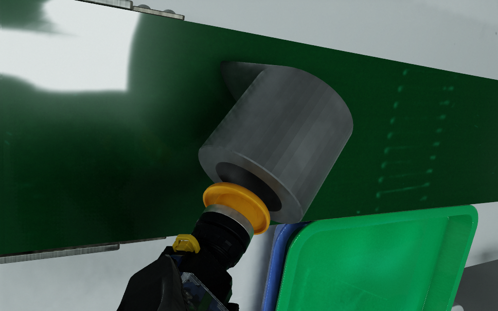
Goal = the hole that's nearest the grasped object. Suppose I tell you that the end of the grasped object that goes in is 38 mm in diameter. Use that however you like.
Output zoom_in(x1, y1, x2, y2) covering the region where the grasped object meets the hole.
zoom_in(150, 90, 370, 310)
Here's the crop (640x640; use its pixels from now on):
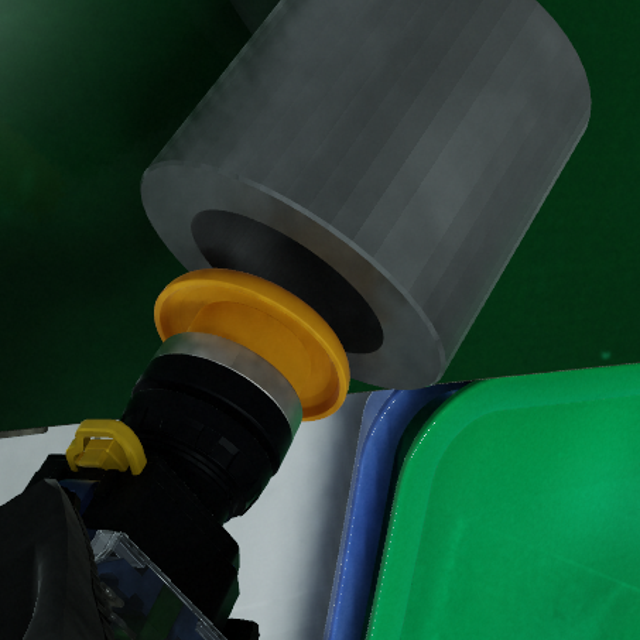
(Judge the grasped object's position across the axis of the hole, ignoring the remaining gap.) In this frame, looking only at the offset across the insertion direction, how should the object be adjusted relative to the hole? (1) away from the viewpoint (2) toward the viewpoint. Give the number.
2
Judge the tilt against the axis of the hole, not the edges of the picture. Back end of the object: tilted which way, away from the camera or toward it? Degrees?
Toward the camera, 15°
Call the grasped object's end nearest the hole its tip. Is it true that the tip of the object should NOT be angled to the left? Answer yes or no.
yes
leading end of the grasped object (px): x=259, y=330
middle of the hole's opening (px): x=284, y=284
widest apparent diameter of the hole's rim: 227 px
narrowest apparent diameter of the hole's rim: 77 px
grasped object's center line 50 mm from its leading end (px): x=125, y=575
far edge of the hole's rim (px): x=265, y=313
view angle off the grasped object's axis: 58 degrees
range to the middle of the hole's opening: 18.5 cm
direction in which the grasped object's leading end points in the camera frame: [0.39, -0.67, 0.63]
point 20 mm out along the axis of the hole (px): x=219, y=379
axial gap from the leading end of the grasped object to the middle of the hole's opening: 5 mm
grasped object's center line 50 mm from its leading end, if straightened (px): x=93, y=574
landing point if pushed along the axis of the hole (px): x=273, y=310
